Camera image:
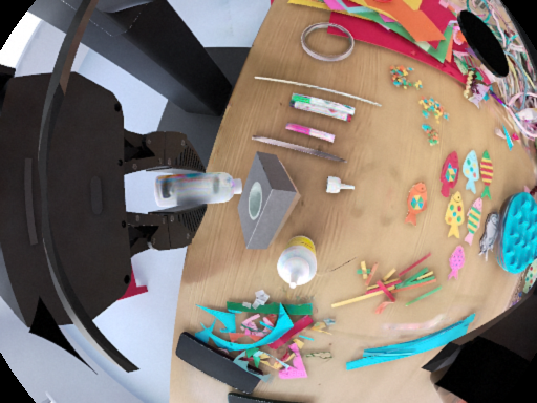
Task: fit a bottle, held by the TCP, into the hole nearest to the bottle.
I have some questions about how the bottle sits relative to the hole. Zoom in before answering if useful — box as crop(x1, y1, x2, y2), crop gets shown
crop(140, 80, 300, 240)
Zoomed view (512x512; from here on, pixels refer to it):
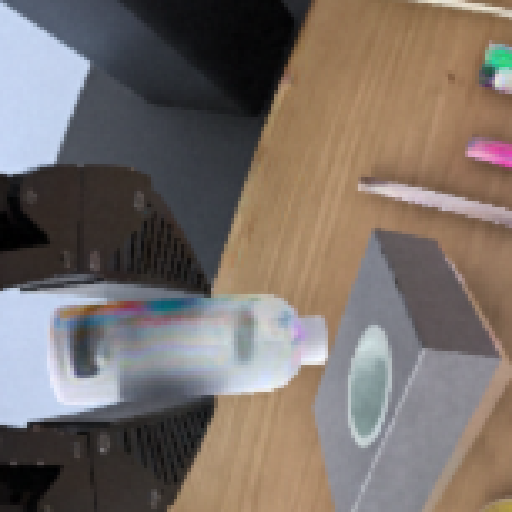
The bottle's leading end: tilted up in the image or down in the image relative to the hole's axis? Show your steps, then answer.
Leading end at (321, 339)
50 mm back along its center line: (167, 348)
If it were straight, that would be at (168, 321)
The difference has a component of 26.4 px down in the image
At about 3.22 px/mm, that's 26.4 / 3.22 = 8.2 mm
Its tail end leans asin(8.2 / 50) = 9° that way, so its leading end points up in the image
Answer: up
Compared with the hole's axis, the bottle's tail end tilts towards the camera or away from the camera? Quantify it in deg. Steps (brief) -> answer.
If it were straight, the bottle would be seen about 74° from end-on
It's seen about 77° from end-on
Its tail end leans 77 - 74 = 3° away from the camera, so its leading end points towards the camera
Answer: away, 3°
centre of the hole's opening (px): (367, 385)
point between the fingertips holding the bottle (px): (173, 348)
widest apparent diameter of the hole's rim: 103 px
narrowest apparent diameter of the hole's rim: 35 px
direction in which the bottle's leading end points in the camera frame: [0.94, -0.07, 0.34]
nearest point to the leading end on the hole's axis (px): (328, 382)
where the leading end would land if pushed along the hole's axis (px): (358, 344)
